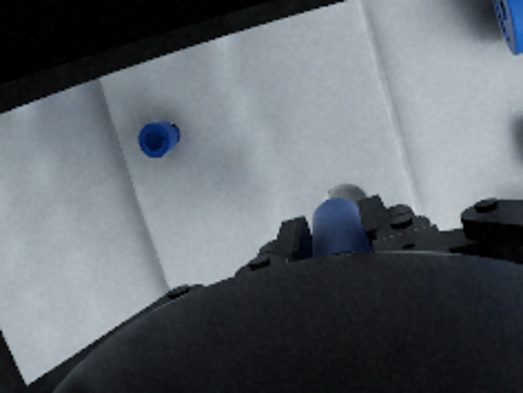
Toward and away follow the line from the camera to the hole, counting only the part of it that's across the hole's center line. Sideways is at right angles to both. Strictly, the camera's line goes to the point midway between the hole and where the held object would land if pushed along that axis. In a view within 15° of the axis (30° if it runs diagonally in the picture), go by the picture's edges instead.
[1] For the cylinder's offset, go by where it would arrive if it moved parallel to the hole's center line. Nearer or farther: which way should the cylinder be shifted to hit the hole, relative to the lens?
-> Farther
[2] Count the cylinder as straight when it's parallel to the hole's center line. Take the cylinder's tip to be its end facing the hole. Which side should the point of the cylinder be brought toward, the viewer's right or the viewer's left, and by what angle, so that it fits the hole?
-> The viewer's right, 9°
